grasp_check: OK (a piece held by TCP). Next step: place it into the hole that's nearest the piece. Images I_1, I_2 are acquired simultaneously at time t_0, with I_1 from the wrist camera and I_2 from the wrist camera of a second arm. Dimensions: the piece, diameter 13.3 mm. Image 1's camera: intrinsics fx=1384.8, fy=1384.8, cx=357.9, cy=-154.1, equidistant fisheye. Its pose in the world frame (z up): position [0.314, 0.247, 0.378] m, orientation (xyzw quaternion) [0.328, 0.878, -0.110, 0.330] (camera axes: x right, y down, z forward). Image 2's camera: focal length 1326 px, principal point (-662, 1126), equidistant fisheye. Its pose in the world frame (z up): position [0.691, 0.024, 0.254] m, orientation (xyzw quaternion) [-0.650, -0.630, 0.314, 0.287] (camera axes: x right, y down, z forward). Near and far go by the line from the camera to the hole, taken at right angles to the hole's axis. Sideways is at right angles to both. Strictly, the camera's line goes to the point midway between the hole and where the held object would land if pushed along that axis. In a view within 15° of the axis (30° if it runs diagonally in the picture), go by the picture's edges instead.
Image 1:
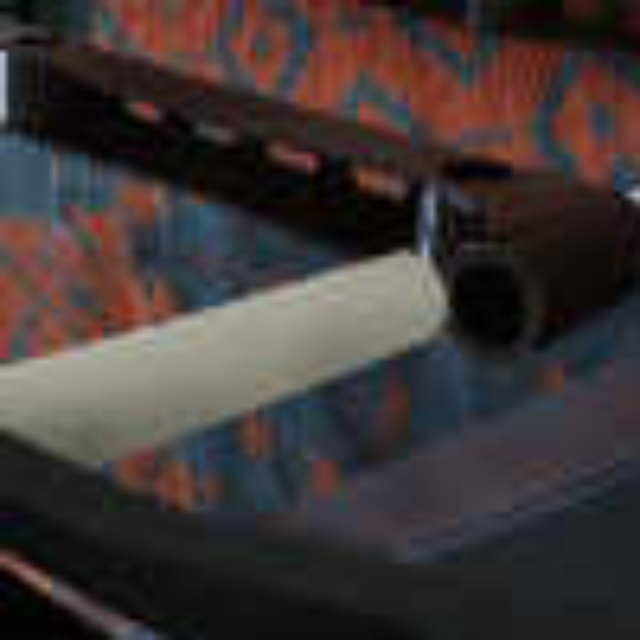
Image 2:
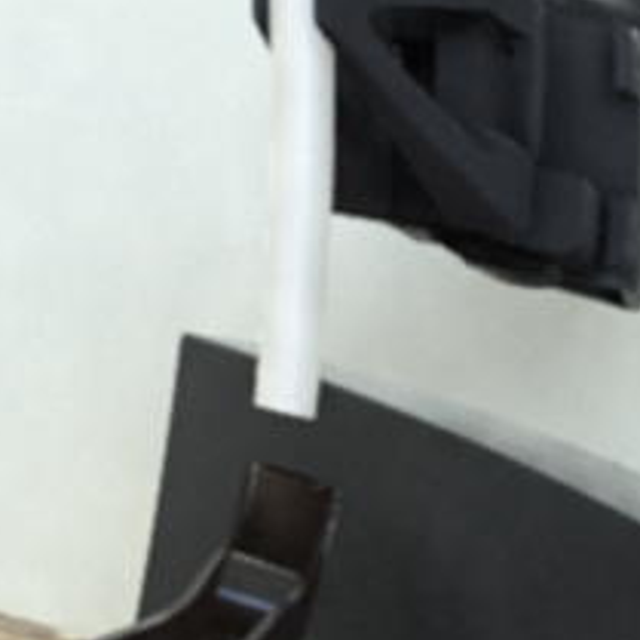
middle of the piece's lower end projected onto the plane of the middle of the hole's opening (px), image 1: (467, 272)
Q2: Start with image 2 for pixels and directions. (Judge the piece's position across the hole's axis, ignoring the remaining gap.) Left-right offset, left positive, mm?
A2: 4.6 mm
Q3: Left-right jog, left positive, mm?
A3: -4.6 mm
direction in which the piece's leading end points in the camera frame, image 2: [0.07, 0.80, 0.59]
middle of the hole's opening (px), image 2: (294, 476)
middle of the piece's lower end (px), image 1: (408, 297)
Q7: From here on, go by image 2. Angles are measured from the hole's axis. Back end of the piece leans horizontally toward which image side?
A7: Left
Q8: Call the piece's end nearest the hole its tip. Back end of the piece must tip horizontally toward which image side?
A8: Right
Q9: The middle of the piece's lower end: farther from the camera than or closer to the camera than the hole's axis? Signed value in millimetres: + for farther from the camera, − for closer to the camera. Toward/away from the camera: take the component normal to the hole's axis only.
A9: -4.1
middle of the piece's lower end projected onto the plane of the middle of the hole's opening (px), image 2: (274, 472)
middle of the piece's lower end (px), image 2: (284, 410)
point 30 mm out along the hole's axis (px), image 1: (357, 367)
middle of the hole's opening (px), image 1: (489, 305)
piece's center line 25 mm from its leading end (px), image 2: (294, 297)
